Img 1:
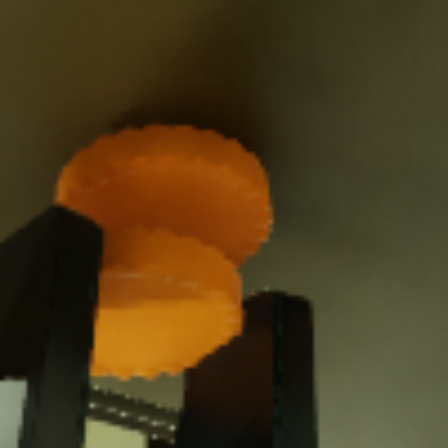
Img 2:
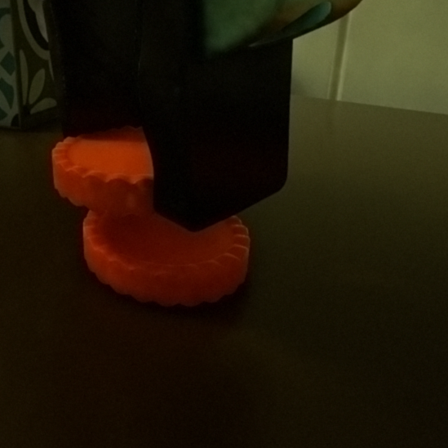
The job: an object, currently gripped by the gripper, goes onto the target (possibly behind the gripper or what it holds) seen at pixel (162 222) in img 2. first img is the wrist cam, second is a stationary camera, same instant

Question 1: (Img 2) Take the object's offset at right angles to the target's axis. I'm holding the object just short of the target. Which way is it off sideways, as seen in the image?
Left.
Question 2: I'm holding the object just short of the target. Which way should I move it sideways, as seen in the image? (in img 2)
Right.
